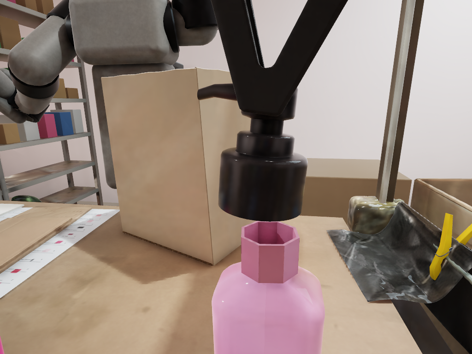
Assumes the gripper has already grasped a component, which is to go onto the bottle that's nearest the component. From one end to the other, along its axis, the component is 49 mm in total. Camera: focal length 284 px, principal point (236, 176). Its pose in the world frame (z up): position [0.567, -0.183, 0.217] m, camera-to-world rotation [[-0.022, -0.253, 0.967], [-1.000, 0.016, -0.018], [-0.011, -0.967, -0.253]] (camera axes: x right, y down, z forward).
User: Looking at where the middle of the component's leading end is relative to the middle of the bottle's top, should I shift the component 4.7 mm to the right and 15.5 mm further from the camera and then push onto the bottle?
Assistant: No. Swing the component's rear end 4 degrees to the left, pivoting on its leading end. Then make that move, and push it straight on.

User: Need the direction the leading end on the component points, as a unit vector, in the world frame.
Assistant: [-0.01, 0.08, -1.00]

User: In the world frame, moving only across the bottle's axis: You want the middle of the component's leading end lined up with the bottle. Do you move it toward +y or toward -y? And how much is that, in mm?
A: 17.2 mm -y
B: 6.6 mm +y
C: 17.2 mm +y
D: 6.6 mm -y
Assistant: D

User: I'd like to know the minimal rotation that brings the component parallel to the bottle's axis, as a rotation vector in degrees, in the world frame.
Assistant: [-5, 0, 0]

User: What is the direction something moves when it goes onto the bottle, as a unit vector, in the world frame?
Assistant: [0.00, 0.00, -1.00]

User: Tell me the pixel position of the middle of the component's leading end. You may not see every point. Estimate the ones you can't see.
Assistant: (259, 205)

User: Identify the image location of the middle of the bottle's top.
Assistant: (269, 232)

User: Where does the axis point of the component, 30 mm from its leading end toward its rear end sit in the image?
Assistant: (265, 134)

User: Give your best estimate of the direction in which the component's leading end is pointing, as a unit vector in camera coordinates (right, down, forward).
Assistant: [-0.07, 0.97, 0.24]

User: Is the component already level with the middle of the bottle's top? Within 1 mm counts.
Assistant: No

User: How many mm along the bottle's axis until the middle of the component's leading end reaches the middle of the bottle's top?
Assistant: 19.8 mm

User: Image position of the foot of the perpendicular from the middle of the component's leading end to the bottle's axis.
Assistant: (270, 194)

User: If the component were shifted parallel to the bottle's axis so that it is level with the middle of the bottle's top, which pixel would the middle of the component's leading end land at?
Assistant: (258, 247)
